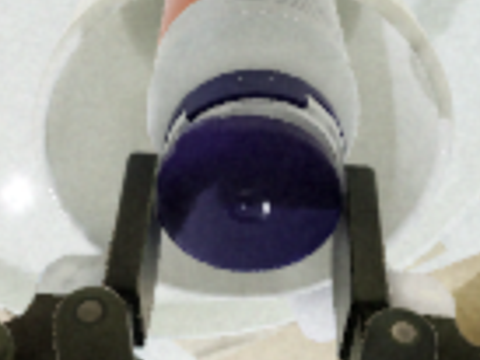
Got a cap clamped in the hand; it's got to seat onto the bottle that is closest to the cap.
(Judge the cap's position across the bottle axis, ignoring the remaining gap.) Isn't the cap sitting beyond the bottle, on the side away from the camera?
Yes
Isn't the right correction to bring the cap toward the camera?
Yes
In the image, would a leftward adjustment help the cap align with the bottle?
No
